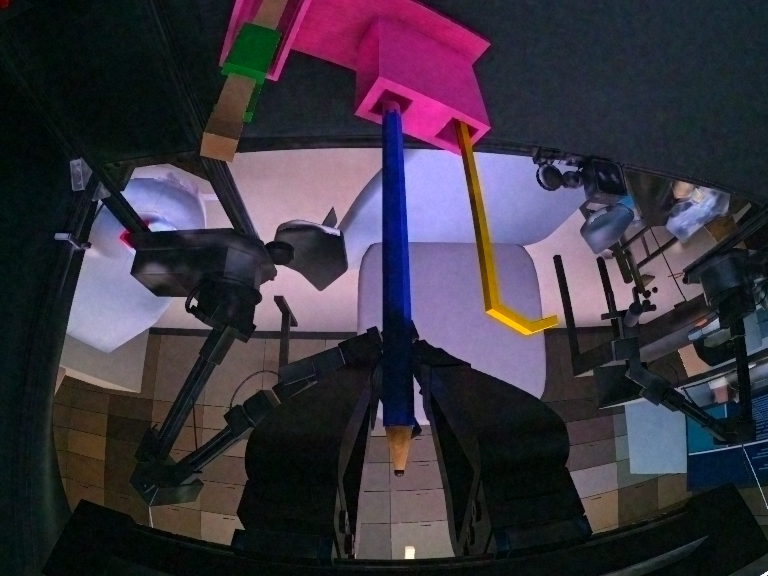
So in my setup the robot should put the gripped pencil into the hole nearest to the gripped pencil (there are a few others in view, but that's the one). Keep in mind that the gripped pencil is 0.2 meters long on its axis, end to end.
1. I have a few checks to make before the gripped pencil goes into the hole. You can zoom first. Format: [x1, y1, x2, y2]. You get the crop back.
[330, 60, 430, 160]
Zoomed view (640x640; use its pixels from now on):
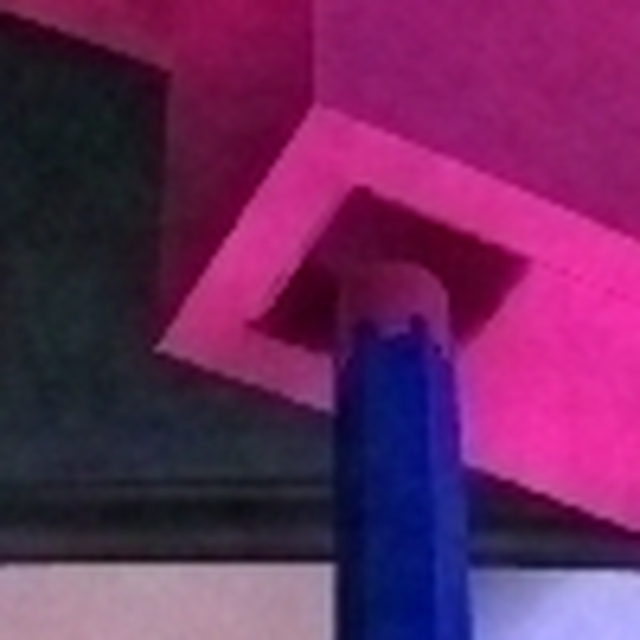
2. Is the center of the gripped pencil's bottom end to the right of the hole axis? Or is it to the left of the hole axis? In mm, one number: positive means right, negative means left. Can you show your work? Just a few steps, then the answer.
Leading end at (393, 299), hole at (388, 292)
Gap along the axis ≈ 1.2 mm
Pushed straight in, it lands at (392, 291)
Its miss has a component of 4.2 px right
Scale that way ≈ 10.42 px/mm
Offset = 4.2 / 10.42 = 0.4 mm
So: +0.4
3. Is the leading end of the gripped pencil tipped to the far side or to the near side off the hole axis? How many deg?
6° to the far side
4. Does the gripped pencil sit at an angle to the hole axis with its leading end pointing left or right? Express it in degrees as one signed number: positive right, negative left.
0
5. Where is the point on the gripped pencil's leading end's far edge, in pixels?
(395, 342)
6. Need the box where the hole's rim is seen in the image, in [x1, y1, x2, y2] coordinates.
[249, 184, 530, 393]
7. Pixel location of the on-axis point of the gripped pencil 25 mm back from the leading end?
(398, 452)
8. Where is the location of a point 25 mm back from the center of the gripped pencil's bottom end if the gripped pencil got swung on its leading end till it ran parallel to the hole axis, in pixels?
(401, 472)
